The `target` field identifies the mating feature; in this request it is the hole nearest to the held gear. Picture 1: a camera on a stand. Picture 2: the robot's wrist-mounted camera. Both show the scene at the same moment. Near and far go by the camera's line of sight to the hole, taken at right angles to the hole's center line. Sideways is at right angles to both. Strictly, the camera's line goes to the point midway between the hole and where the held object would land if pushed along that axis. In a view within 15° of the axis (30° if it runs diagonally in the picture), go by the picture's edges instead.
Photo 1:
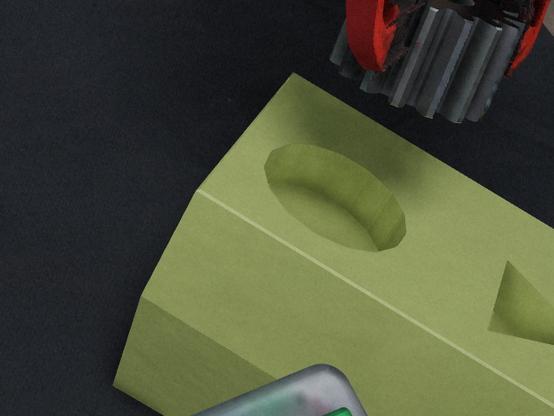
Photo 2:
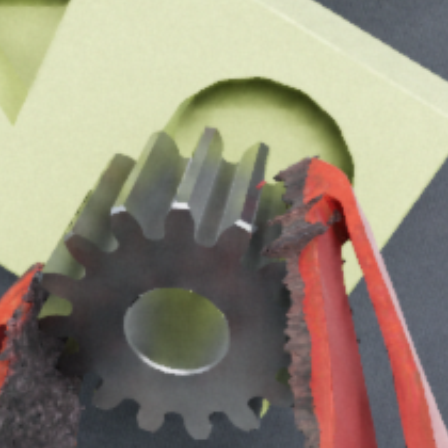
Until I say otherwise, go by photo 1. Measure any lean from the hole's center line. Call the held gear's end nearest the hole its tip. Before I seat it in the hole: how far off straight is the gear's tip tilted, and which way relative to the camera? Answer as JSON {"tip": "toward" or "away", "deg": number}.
{"tip": "toward", "deg": 8}
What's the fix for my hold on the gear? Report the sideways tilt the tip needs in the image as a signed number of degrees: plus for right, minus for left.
-9°
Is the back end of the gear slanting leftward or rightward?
It slants leftward.
